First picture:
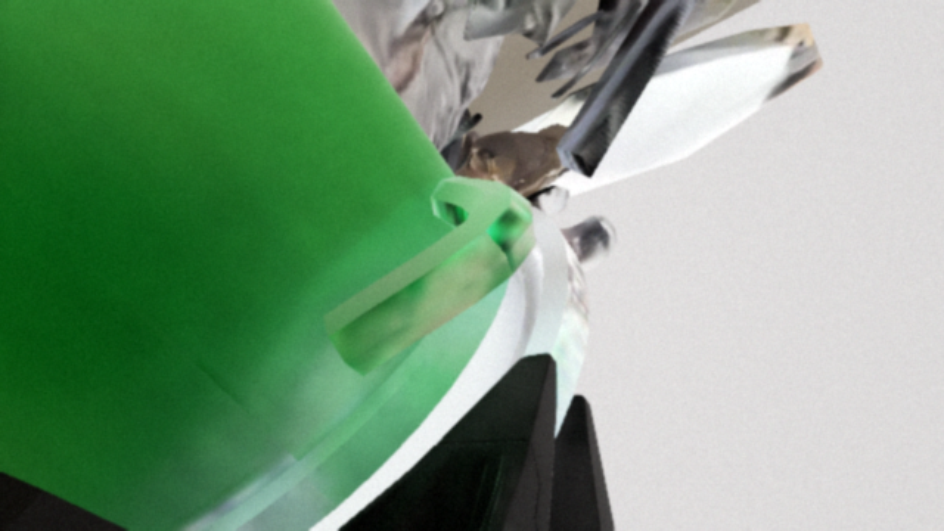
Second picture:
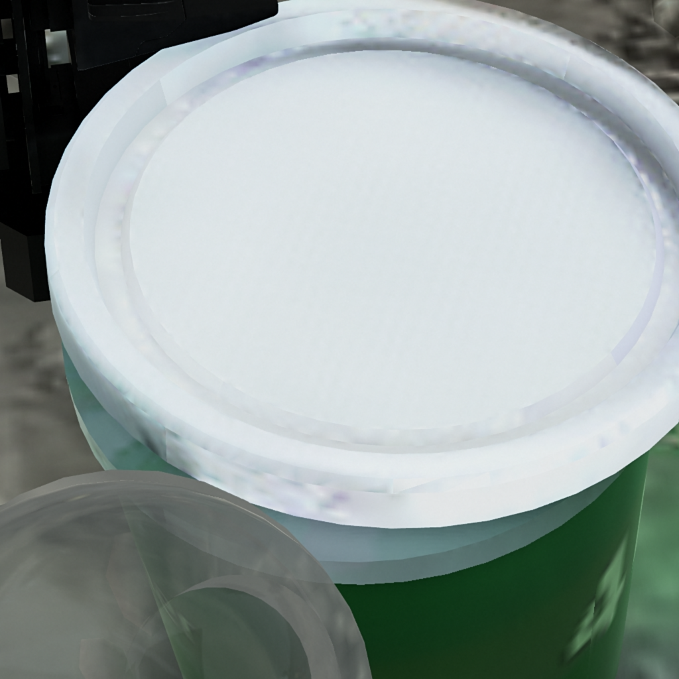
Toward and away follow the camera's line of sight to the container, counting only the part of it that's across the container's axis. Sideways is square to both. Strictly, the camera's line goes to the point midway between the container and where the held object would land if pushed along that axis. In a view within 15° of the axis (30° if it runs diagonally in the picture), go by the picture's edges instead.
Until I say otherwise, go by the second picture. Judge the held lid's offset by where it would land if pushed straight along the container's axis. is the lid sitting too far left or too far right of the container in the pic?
too far right

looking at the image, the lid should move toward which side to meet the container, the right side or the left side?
the left side

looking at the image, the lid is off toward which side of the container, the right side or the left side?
the right side

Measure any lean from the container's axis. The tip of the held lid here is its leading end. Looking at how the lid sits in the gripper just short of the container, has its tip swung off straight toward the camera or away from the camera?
Its tip has swung 3° toward the camera.

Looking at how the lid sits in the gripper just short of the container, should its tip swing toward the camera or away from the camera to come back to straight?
Its tip should swing 3° away from the camera.

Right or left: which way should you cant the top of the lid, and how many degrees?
Left, 6 degrees

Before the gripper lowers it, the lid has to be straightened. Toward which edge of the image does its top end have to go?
Left

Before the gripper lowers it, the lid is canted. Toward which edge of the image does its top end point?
Right

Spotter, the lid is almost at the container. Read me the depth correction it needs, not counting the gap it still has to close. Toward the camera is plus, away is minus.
+7 mm

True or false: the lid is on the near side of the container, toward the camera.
False

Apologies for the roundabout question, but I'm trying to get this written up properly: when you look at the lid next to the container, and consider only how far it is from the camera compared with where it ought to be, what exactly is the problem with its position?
It's too far from the camera
